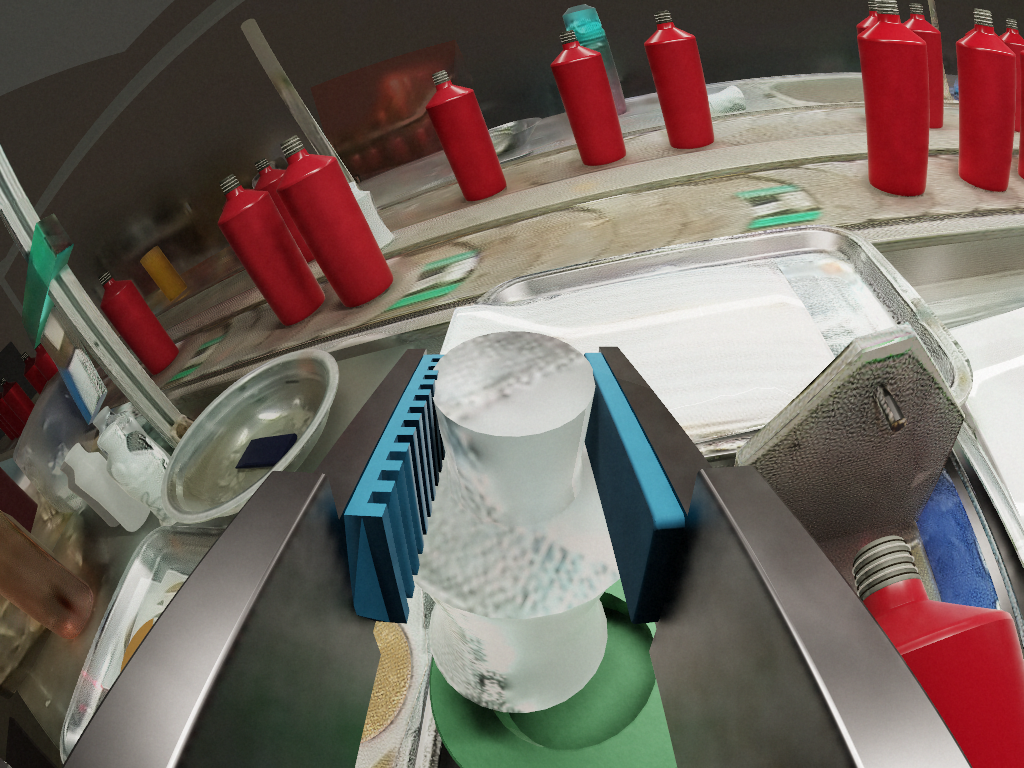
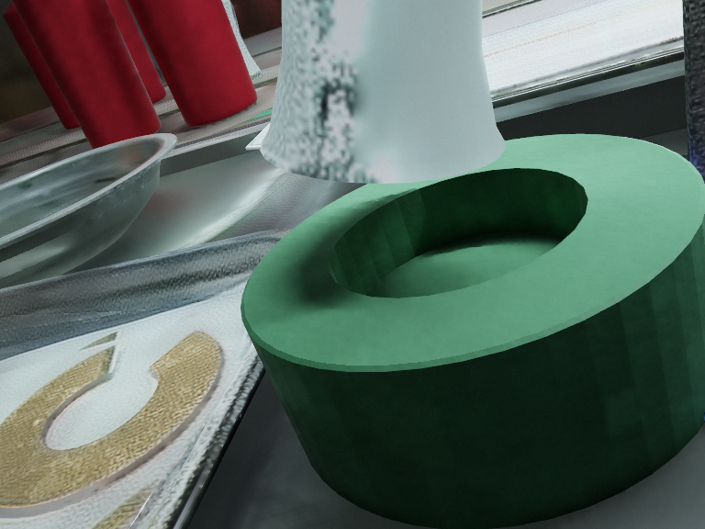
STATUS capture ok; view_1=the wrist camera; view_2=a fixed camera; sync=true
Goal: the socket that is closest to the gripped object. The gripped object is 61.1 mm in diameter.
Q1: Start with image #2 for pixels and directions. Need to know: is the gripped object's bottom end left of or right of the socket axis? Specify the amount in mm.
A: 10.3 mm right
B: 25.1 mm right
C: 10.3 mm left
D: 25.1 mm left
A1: C
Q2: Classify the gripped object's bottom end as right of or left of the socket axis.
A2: Left
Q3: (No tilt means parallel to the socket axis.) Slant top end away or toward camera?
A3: away
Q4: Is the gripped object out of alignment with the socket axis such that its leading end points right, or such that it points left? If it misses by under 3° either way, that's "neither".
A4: Left
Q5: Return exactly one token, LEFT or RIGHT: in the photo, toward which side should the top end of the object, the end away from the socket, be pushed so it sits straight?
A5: LEFT
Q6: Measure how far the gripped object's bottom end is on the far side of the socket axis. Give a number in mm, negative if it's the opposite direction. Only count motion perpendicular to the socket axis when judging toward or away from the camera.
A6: 10.9
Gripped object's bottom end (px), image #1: (518, 628)
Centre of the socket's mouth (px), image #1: (567, 665)
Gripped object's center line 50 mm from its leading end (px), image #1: (516, 560)
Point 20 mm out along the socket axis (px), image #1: (554, 652)
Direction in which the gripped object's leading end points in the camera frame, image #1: [0.02, 0.77, 0.64]
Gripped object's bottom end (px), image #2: (381, 141)
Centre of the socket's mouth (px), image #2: (451, 225)
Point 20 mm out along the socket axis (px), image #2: (429, 151)
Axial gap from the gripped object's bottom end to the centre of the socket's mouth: 23.1 mm
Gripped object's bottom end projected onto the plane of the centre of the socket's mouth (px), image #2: (408, 221)
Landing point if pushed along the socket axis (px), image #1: (536, 646)
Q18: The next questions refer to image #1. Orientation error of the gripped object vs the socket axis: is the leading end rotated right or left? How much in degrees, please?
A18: Left, 18°
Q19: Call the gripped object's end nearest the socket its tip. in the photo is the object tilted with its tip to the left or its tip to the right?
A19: left
